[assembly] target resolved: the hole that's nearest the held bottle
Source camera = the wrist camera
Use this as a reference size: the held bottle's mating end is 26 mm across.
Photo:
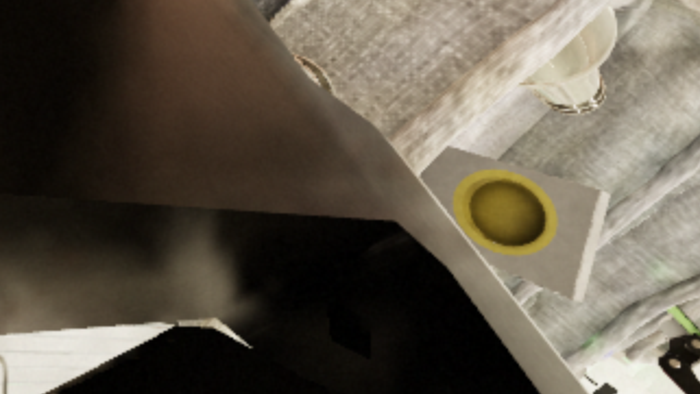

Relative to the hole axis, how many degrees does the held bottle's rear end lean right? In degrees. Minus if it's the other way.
-4
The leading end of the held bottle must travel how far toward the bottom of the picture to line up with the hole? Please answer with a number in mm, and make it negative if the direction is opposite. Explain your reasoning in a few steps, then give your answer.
Leading end at (290, 102), hole at (502, 211)
Gap along the axis ≈ 183.9 mm
Pushed straight in, it lands at (508, 195)
Its miss has a component of 14.9 px toward the top of the picture
Scale that way ≈ 2.6 px/mm
Offset = 14.9 / 2.6 = 5.7 mm
So: +5.7
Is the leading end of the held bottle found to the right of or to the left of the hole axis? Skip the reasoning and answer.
right
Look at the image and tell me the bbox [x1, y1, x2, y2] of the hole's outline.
[461, 177, 546, 246]
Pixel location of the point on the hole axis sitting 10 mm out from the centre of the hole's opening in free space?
(494, 208)
